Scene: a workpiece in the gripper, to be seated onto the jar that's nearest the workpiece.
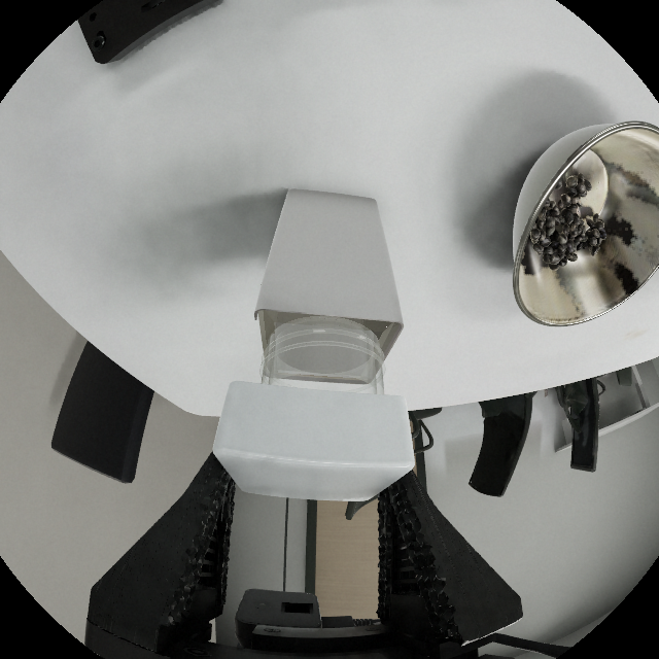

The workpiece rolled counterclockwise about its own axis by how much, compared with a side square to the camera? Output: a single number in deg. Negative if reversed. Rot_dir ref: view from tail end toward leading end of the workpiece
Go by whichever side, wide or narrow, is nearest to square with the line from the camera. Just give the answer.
-3

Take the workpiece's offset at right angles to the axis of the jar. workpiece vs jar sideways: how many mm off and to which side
3.5 mm, left

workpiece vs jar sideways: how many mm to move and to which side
3.5 mm, right

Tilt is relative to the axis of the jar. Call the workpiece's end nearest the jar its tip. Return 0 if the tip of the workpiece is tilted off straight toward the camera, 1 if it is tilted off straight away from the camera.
1

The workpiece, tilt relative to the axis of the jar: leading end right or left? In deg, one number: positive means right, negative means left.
1

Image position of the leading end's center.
(312, 428)

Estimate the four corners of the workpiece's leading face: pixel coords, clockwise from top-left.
(226, 378), (409, 395), (366, 455), (248, 445)

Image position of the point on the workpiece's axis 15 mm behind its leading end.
(310, 463)

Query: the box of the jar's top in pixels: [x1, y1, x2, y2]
[260, 369, 383, 416]

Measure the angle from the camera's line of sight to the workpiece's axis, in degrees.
66

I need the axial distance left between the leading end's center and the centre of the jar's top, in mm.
13.5

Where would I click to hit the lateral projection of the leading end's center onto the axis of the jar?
(321, 428)

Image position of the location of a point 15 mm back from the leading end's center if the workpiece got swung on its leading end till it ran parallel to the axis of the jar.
(311, 464)

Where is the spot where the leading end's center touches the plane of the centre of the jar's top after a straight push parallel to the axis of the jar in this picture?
(313, 397)
